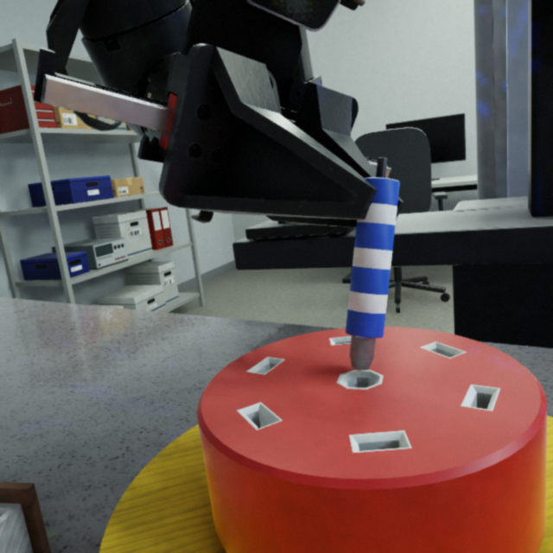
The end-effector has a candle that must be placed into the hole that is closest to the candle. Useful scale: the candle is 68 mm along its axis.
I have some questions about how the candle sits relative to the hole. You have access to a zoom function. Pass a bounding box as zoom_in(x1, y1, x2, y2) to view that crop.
zoom_in(270, 270, 420, 420)
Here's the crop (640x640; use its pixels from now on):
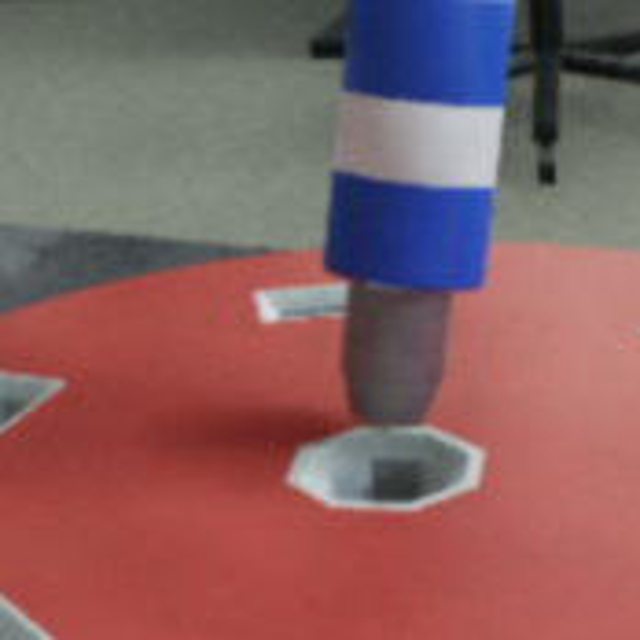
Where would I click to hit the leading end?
[386, 419]
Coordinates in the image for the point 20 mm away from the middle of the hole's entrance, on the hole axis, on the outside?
[365, 211]
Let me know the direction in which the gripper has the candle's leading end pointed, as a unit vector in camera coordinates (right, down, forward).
[-0.09, 0.99, 0.06]
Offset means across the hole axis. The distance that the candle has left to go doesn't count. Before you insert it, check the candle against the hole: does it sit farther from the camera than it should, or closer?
Farther
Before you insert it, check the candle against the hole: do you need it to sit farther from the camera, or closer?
Closer
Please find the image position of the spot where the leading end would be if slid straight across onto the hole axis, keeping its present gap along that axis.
[383, 446]
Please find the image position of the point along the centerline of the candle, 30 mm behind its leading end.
[427, 31]
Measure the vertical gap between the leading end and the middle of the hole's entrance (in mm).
1.7 mm
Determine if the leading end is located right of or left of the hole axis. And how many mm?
right, 0.4 mm
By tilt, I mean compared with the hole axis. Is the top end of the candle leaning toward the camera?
No
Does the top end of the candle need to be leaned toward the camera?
Yes
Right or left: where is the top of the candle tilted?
right
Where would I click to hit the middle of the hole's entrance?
[385, 466]
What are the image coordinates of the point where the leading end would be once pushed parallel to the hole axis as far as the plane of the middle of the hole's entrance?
[388, 439]
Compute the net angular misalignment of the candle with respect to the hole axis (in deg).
14°
